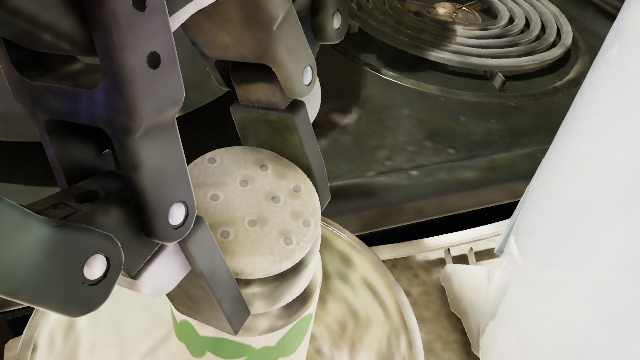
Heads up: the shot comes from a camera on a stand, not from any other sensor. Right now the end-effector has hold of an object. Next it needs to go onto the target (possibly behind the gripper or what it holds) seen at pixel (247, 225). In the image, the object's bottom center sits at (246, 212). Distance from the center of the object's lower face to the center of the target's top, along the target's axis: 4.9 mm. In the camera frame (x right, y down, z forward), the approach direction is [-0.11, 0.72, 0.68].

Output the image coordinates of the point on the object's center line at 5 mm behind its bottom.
(249, 202)

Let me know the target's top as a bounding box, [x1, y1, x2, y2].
[170, 174, 321, 288]

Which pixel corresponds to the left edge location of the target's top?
(170, 225)

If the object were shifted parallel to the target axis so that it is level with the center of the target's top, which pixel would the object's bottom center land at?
(246, 224)

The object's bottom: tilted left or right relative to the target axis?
left

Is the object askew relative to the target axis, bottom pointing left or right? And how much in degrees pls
left, 7 deg

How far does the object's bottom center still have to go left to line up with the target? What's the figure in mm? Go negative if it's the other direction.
0

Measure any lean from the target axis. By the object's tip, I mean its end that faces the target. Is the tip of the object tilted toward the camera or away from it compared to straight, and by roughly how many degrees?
Away from the camera, 11°

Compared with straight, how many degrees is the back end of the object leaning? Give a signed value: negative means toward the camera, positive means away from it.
-11°
